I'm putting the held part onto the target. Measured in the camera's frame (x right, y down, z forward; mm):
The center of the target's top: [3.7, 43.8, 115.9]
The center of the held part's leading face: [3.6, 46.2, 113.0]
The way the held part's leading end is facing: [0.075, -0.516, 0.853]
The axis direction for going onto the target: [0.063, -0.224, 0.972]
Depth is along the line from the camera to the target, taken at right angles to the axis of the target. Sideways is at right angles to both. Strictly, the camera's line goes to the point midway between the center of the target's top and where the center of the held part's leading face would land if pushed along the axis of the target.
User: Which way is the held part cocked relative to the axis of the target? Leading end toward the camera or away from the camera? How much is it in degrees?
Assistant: 18° toward
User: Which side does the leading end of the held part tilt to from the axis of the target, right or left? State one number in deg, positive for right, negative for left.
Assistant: 0
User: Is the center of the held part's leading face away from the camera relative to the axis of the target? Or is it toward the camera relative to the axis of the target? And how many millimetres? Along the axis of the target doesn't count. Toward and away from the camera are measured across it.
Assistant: 1.7 mm away
